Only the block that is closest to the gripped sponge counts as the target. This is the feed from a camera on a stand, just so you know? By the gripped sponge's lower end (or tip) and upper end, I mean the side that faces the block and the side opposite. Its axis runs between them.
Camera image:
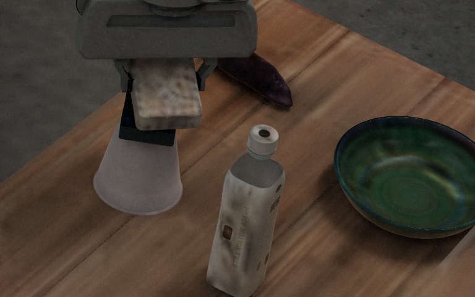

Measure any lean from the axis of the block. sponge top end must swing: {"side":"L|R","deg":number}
{"side":"L","deg":3}
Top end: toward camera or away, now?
toward
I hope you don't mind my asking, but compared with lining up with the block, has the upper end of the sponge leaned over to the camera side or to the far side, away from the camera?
Camera side
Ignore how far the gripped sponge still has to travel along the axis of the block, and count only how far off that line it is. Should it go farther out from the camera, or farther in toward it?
Farther out from the camera, 15.0 mm.
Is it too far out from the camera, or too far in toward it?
Too far in toward the camera, 15.0 mm.
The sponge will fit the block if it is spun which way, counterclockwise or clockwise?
clockwise
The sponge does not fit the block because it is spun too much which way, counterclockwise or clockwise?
counterclockwise
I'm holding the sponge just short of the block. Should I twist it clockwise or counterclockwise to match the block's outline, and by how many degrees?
Clockwise, 14 degrees.
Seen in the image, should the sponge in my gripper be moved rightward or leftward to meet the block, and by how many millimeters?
Leftward, 10.0 mm
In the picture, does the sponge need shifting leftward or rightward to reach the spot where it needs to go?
It needs shifting leftward.
